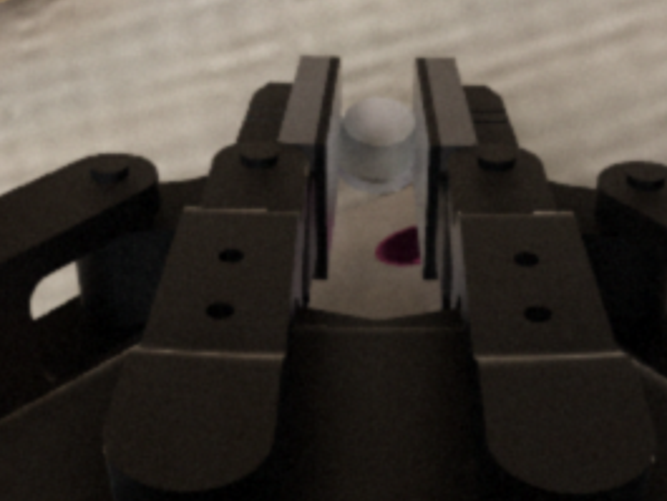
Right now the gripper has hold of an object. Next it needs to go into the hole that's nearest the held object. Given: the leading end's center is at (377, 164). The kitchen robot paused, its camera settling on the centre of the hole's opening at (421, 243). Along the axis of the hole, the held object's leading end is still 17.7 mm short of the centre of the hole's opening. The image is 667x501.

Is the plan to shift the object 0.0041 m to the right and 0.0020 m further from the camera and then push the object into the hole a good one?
Not yet. Tilt the object's tail end 11.1 degrees to the left and 26.7 degrees further from the camera, pivoting on its leading end. Then make that move, and slide it straight in.

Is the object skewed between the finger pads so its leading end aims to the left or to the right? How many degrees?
0.1 degrees left
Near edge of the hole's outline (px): (426, 261)
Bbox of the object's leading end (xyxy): [336, 136, 418, 194]
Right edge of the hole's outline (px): (462, 232)
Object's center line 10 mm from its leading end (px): (378, 123)
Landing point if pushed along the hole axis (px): (400, 253)
